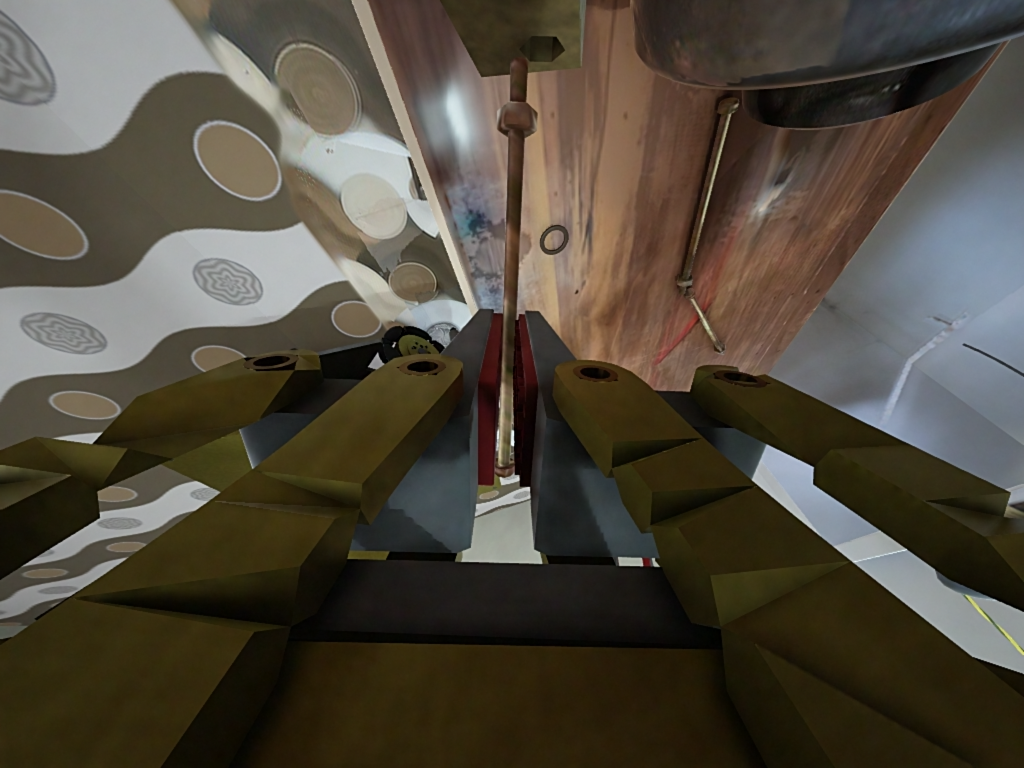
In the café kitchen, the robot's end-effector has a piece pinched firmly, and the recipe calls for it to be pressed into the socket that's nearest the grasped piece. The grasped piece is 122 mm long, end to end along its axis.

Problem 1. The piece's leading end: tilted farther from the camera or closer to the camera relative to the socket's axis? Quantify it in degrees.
0 degrees
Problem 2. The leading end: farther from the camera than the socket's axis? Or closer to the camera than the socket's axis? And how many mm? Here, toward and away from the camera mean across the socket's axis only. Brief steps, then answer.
Leading end at [519, 62], socket at [542, 49]
Gap along the axis ≈ 2.7 mm
Pushed straight in, it lands at [519, 48]
Its miss has a component of 0.7 px closer to the camera
Scale that way ≈ 2.52 px/mm
Offset = 0.7 / 2.52 = 0.3 mm
Answer: Closer, 0.3 mm
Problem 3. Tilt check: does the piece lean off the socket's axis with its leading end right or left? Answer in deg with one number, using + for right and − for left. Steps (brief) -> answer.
Leading end at [519, 62]
50 mm back along its center line: [511, 269]
If it were straight, that would be at [514, 270]
The difference has a component of 3.4 px left
At about 3.29 px/mm, that's 3.4 / 3.29 = 1.0 mm
Its tail end leans asin(1.0 / 50) = 1° that way, so its leading end points right
Answer: 1
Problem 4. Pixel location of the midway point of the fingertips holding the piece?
[507, 347]
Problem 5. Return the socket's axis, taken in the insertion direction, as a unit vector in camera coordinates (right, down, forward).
[0.02, -0.95, -0.33]
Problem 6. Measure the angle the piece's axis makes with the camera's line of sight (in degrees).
65 degrees
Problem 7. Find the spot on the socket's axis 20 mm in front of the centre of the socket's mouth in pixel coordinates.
[538, 143]
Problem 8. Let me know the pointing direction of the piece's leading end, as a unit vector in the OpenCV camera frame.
[0.04, -0.95, -0.32]
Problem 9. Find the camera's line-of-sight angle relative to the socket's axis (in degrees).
64 degrees
